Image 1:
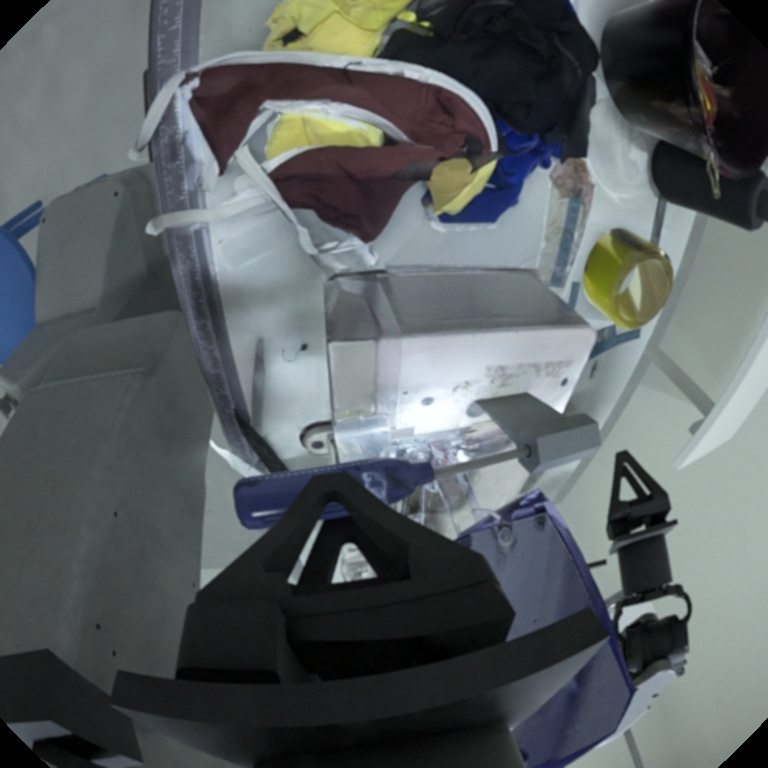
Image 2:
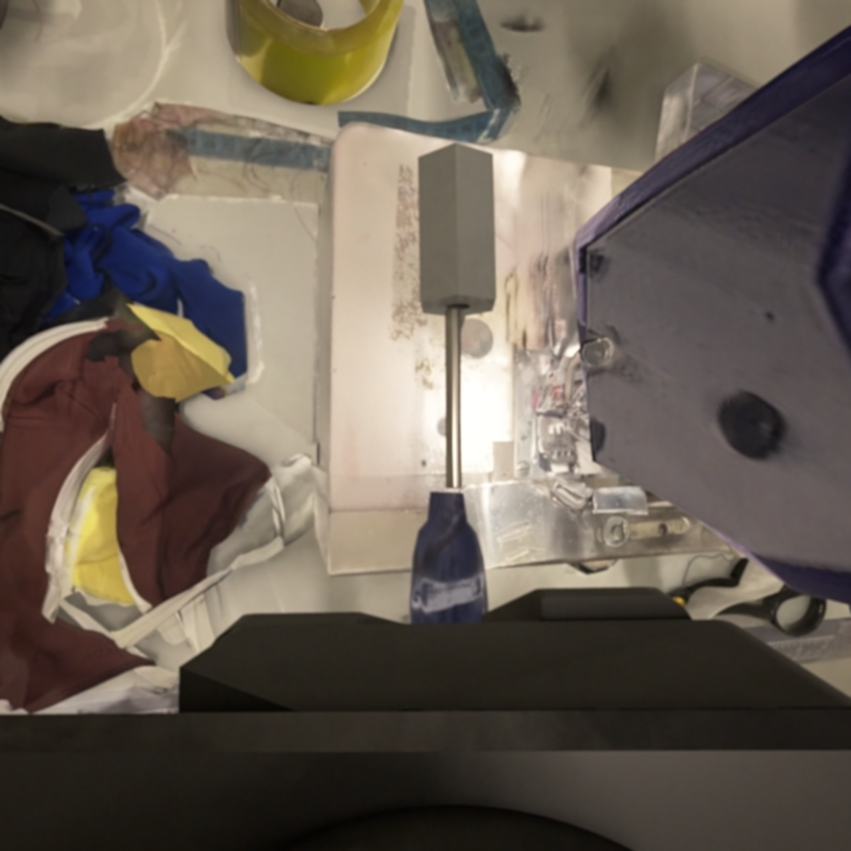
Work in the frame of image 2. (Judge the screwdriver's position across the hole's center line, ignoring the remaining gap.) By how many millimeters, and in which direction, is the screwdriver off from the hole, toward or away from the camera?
2 mm toward the camera

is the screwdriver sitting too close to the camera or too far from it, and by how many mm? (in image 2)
too close to the camera, 2 mm

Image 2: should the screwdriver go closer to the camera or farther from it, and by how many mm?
farther from the camera, 2 mm

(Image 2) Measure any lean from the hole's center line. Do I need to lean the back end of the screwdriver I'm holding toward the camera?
No.

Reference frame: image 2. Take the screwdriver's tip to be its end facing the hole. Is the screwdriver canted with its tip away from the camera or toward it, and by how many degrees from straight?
Tip away from the camera, 2.9°

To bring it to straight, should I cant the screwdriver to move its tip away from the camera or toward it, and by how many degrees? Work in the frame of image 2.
Tip toward the camera, 2.9°

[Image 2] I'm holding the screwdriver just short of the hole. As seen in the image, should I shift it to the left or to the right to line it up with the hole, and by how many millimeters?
To the right, 2 mm

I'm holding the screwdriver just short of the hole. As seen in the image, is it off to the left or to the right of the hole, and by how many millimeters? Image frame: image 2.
To the left, 2 mm

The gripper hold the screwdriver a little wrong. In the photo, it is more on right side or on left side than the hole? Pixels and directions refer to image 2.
Left side
